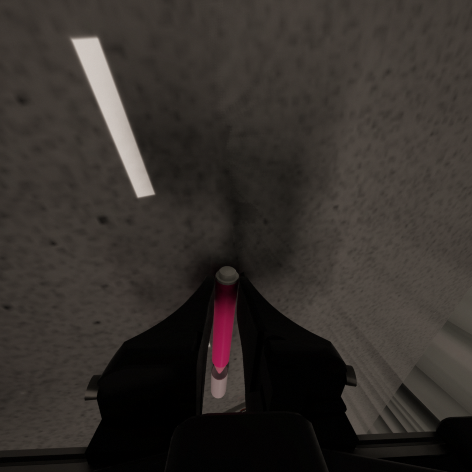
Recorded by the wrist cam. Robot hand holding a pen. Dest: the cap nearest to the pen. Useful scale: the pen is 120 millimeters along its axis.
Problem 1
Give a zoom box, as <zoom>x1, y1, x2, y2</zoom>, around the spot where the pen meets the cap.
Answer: <zoom>160, 300, 260, 400</zoom>
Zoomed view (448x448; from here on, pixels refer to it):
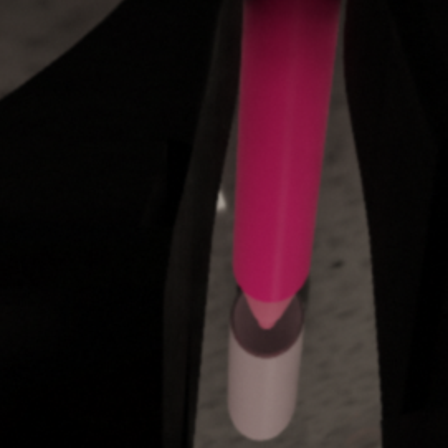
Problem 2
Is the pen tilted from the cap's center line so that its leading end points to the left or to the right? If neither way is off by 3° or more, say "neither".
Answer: neither
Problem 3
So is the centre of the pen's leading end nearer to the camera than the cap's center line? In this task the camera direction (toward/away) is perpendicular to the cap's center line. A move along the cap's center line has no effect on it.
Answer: Yes
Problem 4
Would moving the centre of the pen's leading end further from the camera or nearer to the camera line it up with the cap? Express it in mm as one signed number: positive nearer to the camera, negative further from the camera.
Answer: -2.0
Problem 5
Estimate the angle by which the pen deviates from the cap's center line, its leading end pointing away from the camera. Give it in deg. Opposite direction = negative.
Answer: 0
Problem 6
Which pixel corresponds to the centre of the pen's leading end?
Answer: [266, 322]
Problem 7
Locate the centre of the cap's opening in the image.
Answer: [267, 315]
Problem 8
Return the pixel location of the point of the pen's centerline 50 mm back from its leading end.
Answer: [278, 173]
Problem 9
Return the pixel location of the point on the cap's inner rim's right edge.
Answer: [300, 316]
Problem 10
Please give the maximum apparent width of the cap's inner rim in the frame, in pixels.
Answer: 76 px
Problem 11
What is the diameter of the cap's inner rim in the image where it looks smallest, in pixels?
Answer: 66 px
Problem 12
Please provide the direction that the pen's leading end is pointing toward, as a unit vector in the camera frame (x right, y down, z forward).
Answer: [-0.09, 0.89, 0.44]
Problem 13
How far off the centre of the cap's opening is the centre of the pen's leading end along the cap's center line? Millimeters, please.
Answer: 1.3 mm
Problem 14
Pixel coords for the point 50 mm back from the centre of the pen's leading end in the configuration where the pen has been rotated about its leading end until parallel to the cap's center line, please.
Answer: [276, 172]
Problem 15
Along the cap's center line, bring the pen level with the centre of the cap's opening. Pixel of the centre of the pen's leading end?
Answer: [266, 325]
